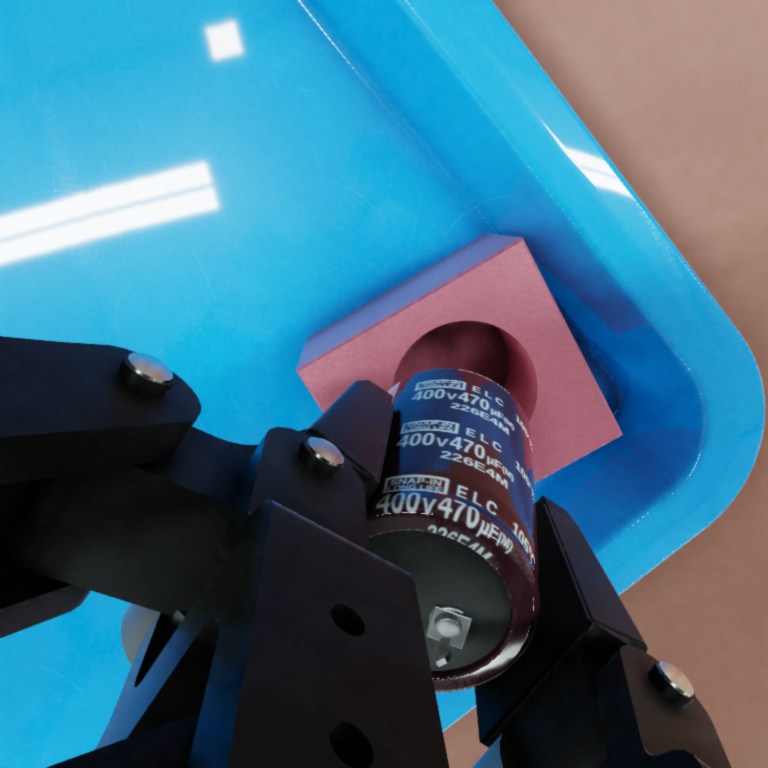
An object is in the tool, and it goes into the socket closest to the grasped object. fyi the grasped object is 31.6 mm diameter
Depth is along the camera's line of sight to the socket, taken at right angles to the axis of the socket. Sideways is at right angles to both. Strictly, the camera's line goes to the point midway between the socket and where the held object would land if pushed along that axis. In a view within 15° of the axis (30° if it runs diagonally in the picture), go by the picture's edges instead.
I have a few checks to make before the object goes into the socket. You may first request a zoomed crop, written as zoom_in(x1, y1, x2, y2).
zoom_in(230, 270, 630, 670)
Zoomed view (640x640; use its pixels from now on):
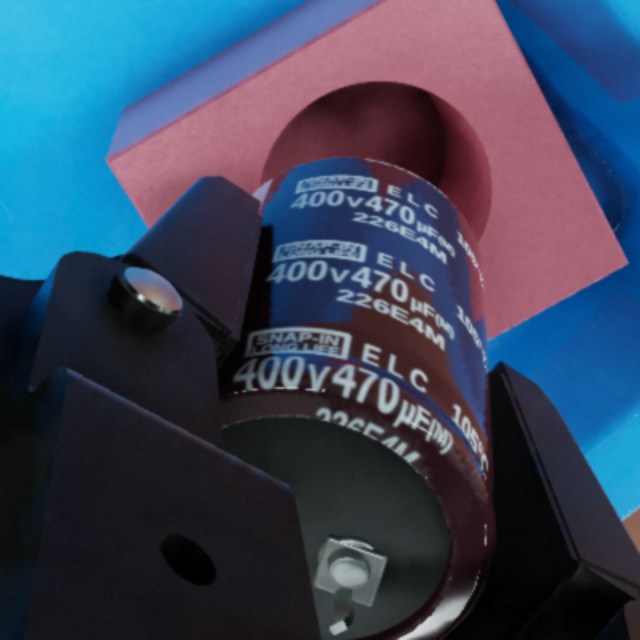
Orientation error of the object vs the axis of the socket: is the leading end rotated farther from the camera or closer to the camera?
Closer
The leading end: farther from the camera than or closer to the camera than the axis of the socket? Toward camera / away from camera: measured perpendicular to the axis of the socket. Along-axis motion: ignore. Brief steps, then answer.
Leading end at (351, 274), socket at (376, 197)
Gap along the axis ≈ 19.5 mm
Pushed straight in, it lands at (330, 228)
Its miss has a component of 5.5 px farther from the camera
Scale that way ≈ 6.86 px/mm
Offset = 5.5 / 6.86 = 0.8 mm
Answer: Farther
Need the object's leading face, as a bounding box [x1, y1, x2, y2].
[224, 153, 484, 383]
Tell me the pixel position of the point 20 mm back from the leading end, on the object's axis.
(334, 364)
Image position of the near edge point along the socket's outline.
(321, 96)
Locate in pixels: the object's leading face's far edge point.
(409, 375)
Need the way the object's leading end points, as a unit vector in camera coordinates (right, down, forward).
[0.18, -0.40, 0.90]
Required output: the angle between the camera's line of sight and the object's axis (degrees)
29
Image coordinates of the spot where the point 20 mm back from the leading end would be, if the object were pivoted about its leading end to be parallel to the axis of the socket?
(379, 336)
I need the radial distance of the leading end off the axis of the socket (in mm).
7.6
